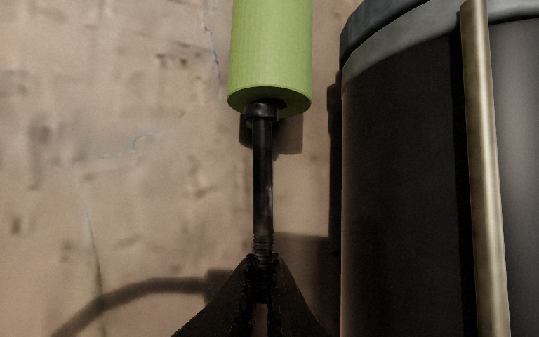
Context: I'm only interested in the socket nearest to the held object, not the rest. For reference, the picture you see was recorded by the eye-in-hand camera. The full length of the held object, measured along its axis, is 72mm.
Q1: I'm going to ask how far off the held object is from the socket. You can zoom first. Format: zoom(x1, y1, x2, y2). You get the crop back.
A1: zoom(170, 60, 340, 230)
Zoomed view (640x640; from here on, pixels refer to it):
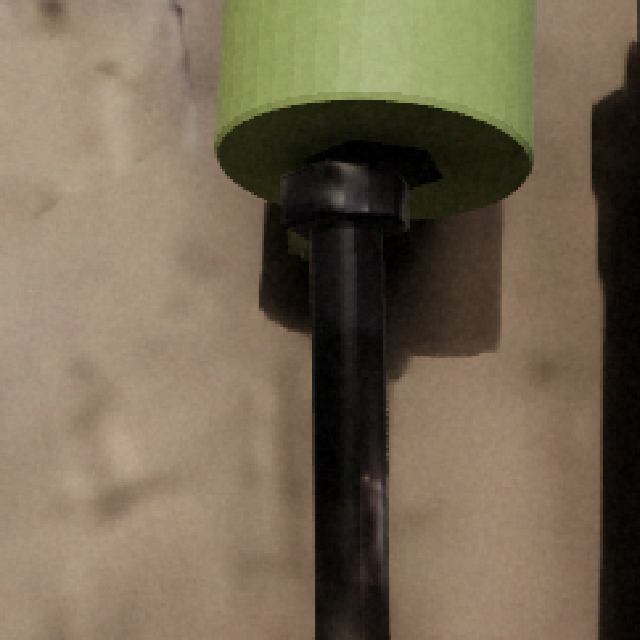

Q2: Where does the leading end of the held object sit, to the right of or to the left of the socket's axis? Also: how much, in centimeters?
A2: 0.28 cm left

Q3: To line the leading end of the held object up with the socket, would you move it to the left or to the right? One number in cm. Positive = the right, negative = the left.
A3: 0.28

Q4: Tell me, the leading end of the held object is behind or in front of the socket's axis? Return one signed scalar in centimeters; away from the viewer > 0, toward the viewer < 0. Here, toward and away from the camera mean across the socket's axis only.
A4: -0.01

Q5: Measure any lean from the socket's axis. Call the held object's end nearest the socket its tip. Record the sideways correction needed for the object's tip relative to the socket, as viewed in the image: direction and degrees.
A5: Right, 3°

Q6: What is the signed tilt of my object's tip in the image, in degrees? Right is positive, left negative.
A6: -3°

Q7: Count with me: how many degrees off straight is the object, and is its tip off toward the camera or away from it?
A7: 5 degrees, toward the camera.

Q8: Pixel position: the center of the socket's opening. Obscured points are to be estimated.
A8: [373, 169]

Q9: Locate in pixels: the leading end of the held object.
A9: [345, 176]

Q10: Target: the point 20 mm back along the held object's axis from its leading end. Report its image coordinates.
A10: [348, 372]

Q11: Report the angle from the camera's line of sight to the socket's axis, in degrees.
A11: 68

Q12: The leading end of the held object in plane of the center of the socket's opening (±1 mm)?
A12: yes

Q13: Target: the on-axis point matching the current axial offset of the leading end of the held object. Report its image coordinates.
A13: [373, 178]

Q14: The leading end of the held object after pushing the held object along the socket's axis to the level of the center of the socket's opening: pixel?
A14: [346, 167]

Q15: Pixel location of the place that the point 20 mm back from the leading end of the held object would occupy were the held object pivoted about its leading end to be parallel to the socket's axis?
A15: [337, 370]
